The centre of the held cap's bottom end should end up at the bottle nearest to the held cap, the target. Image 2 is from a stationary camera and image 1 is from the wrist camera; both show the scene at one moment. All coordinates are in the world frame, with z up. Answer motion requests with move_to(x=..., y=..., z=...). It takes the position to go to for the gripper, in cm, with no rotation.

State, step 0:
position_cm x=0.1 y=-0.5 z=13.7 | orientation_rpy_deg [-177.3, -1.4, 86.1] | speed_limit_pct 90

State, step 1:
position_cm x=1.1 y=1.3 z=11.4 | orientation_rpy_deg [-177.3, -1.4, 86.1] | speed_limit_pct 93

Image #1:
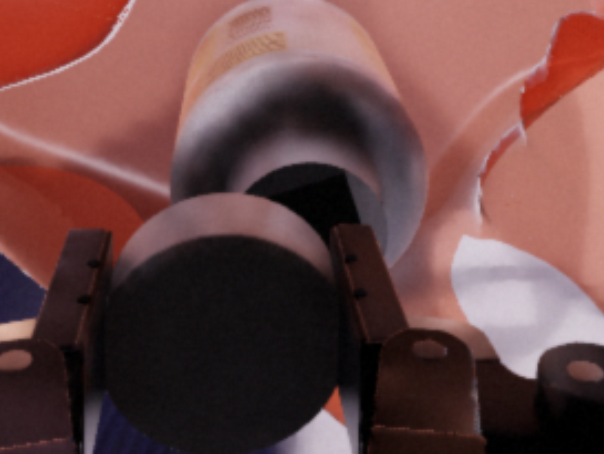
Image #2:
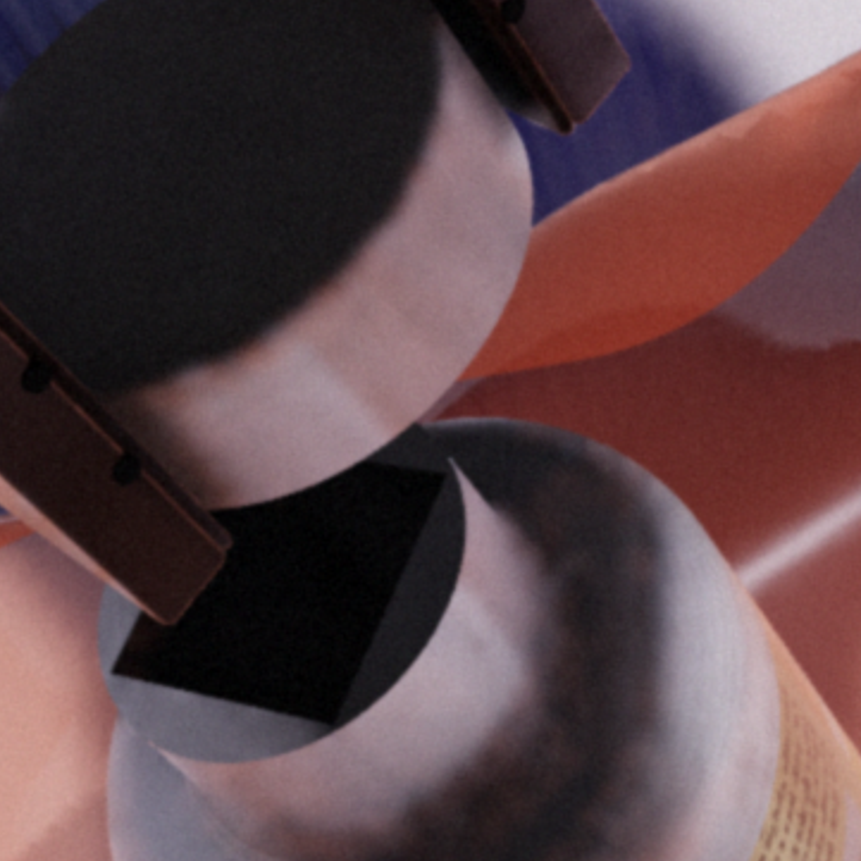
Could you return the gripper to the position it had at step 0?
move_to(x=0.1, y=-0.5, z=13.7)
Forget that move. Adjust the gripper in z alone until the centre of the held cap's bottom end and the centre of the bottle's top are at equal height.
move_to(x=1.1, y=1.3, z=9.6)
